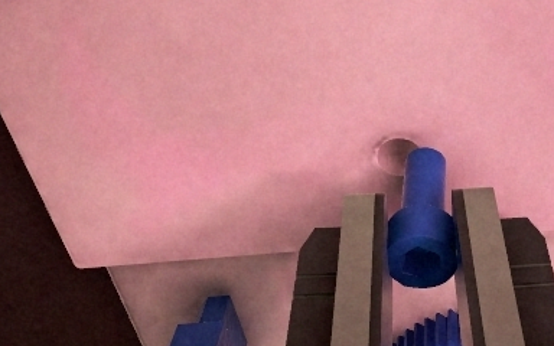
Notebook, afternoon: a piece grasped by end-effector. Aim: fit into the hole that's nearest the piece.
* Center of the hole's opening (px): (399, 157)
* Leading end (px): (425, 162)
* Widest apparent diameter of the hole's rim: 43 px
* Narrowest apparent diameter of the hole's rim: 36 px
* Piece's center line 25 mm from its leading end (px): (420, 256)
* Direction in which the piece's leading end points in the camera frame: [0.07, -0.60, 0.80]
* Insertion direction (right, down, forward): [0.06, -0.55, 0.83]
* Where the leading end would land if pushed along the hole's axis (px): (426, 157)
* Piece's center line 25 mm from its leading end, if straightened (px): (422, 249)
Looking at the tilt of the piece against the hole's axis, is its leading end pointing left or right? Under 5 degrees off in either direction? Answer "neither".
neither
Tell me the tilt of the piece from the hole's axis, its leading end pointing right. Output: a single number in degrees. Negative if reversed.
0
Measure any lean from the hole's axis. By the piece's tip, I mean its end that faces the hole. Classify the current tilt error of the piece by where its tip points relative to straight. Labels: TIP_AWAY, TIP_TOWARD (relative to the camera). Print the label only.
TIP_TOWARD
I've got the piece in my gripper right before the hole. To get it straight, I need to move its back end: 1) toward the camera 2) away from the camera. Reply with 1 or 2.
1
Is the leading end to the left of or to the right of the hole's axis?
Right
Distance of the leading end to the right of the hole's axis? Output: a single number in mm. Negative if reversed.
5
